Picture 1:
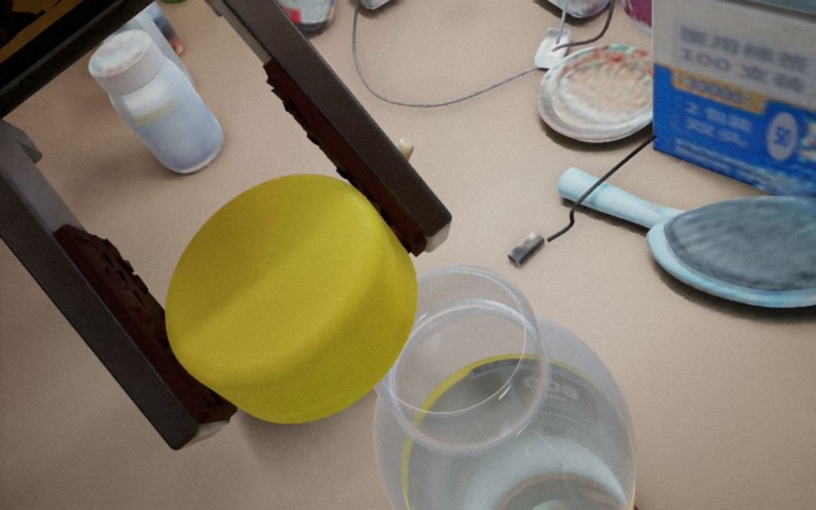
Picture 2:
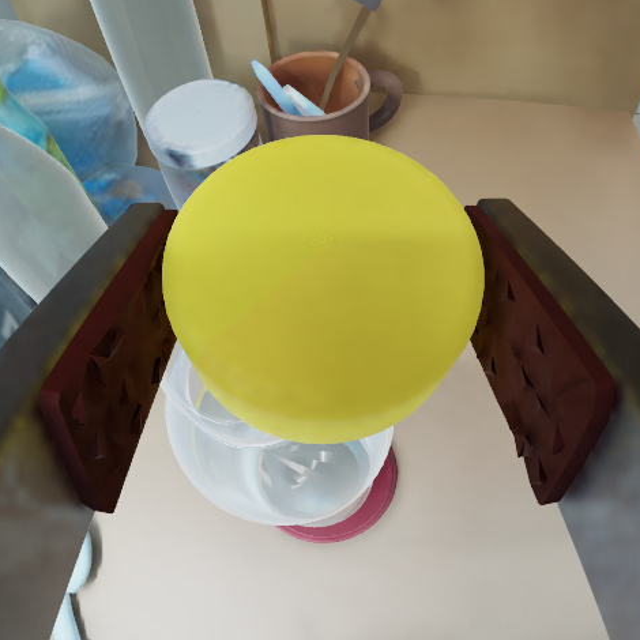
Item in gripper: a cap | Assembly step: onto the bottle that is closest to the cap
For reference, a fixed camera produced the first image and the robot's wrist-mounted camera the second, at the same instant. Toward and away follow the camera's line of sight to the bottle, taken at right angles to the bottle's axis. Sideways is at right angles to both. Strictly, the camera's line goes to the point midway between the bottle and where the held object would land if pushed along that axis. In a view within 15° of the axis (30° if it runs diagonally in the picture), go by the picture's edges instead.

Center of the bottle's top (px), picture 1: (447, 339)
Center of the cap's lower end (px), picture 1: (313, 314)
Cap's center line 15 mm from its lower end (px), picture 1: (269, 273)
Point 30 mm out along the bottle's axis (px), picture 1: (406, 261)
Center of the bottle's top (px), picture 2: (239, 343)
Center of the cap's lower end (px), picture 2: (321, 307)
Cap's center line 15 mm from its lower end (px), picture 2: (324, 255)
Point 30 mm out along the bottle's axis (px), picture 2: (199, 269)
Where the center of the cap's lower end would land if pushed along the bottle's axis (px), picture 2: (329, 367)
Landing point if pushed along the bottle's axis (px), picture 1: (364, 375)
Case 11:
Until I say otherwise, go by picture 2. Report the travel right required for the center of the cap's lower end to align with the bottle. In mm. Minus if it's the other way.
-15
